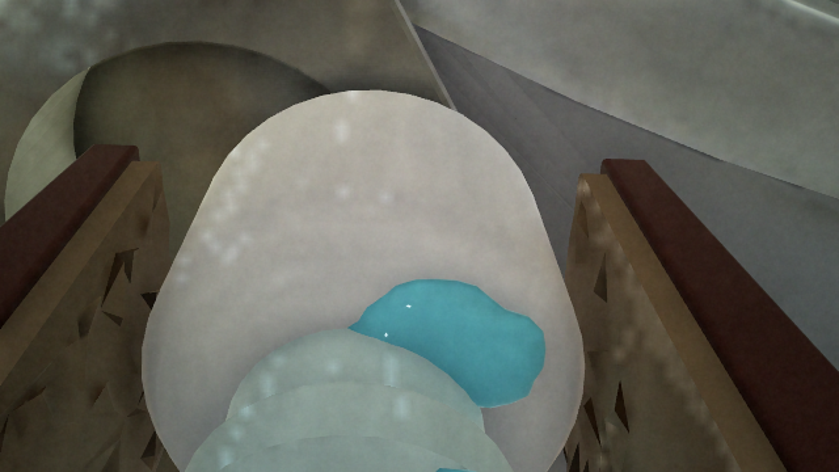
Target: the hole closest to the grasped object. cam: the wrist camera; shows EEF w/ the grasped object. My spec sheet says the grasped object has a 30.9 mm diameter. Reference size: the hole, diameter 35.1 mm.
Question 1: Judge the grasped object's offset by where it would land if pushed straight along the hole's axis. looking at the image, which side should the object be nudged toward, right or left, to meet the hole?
left

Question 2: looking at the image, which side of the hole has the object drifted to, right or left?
right

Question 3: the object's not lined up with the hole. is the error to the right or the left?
to the right

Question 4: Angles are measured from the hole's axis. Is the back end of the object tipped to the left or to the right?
left

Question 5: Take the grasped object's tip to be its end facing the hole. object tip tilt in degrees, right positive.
4
